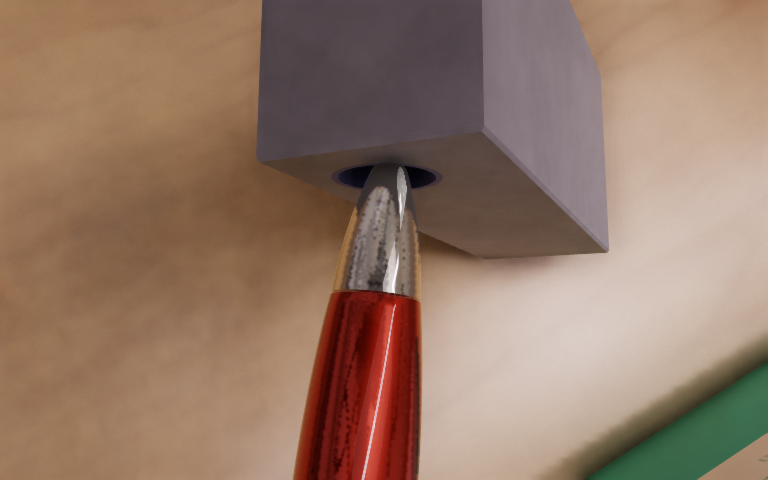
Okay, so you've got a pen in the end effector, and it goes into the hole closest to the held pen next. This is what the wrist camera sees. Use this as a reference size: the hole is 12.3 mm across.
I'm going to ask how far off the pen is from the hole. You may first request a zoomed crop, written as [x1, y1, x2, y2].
[160, 30, 610, 480]
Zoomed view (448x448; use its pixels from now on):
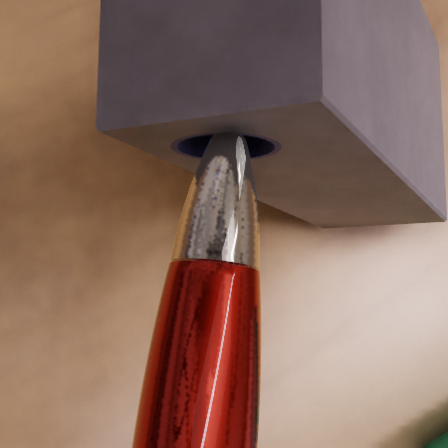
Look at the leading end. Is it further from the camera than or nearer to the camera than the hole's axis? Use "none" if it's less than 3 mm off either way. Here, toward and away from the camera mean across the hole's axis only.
Nearer
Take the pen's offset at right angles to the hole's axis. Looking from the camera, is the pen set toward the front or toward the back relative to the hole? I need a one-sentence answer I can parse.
It is set toward the front.
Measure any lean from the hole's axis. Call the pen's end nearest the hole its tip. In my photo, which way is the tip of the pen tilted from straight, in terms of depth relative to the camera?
Away from the camera
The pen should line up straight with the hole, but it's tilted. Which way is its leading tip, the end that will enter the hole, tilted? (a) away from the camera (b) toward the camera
a
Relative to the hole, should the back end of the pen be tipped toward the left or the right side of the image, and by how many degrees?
Toward the right side, 5.3 degrees
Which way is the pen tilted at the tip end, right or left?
Right
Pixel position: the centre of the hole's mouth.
(225, 147)
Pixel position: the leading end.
(229, 135)
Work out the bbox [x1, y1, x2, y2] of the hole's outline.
[177, 134, 274, 159]
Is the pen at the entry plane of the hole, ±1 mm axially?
Yes
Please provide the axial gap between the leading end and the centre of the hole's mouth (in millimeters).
0.5
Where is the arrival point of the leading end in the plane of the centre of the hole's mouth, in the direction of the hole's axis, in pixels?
(229, 131)
